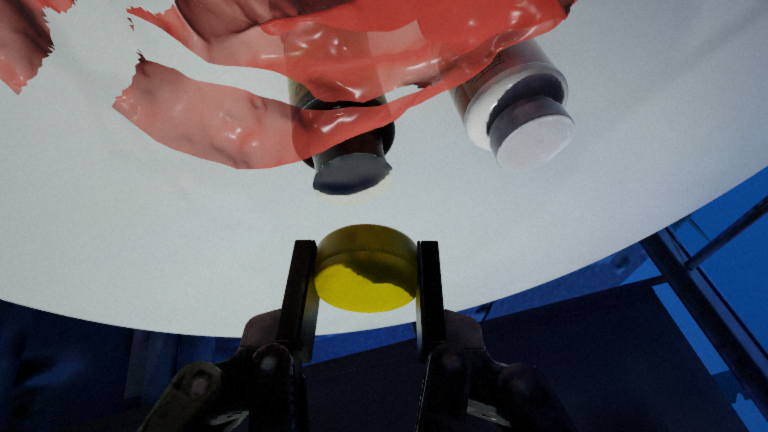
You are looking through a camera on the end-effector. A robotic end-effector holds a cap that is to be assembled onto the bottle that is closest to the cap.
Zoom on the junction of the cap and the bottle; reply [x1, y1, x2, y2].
[220, 80, 480, 340]
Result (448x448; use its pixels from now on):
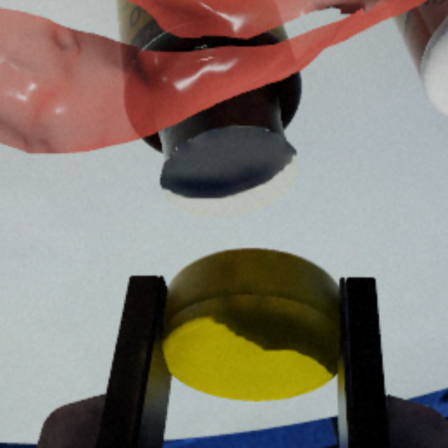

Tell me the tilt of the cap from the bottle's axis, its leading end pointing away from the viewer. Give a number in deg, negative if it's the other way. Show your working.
If it were straight, the cap would be seen about 62° from end-on
It's seen about 56° from end-on
Its rear end leans 62 - 56 = 6° toward the viewer, so its leading end points away from the viewer
=> 6

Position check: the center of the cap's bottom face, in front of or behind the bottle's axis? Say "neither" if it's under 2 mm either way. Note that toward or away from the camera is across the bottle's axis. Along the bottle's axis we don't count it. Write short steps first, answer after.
Leading end at [255, 302], bottle at [230, 176]
Gap along the axis ≈ 37.1 mm
Pushed straight on, it lands at [229, 177]
Its miss has a component of 0.6 px away from the viewer
Scale that way ≈ 2.47 px/mm
Offset = 0.6 / 2.47 = 0.2 mm
=> neither

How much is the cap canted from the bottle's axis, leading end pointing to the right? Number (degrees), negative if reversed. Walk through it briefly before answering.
Leading end at [255, 302]
10 mm back along its center line: [253, 341]
If it were straight, that would be at [263, 342]
The difference has a component of 9.3 px to the left
At about 4.62 px/mm, that's 9.3 / 4.62 = 2.0 mm
Its rear end leans asin(2.0 / 10) = 12° that way, so its leading end points to the right
=> 12

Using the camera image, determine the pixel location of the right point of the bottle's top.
[299, 162]

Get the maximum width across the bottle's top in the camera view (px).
141

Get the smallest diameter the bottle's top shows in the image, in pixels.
89

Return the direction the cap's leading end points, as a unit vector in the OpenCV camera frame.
[0.01, -0.77, 0.64]

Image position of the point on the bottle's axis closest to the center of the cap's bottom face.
[256, 301]
